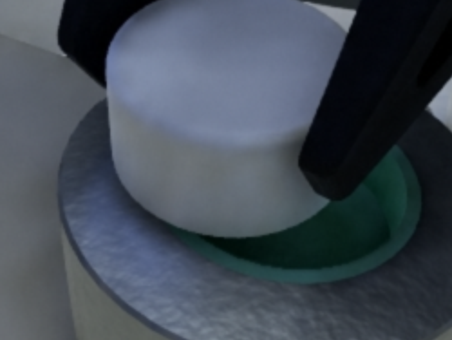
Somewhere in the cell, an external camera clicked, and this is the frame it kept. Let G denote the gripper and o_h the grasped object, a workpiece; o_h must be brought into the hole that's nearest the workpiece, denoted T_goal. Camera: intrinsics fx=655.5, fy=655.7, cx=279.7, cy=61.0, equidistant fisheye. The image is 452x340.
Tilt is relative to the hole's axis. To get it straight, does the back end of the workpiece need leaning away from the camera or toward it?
Away from the camera
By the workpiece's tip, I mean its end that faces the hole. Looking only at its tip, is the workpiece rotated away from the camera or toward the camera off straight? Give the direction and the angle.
Away from the camera, 6°
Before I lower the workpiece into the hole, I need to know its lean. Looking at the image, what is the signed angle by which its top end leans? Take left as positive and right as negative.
2°
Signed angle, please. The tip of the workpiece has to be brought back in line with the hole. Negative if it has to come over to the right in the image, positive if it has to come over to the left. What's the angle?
2°
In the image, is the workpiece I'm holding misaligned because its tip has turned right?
Yes
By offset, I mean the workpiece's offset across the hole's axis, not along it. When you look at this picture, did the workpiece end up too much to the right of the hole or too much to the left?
left
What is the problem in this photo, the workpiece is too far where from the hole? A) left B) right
A
